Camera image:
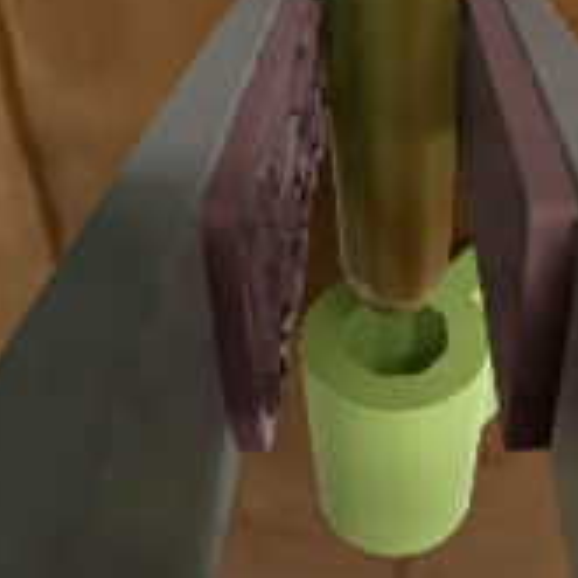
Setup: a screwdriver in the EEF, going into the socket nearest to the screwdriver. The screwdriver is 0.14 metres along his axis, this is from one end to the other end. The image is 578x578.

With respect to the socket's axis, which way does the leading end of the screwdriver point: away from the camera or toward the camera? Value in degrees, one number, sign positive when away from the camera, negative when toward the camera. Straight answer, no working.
1
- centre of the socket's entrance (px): [395, 334]
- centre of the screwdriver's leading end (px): [395, 296]
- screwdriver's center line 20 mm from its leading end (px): [393, 193]
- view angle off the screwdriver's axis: 41°
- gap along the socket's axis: 10.8 mm
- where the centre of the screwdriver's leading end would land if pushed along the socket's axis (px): [395, 342]
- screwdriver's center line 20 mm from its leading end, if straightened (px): [395, 191]
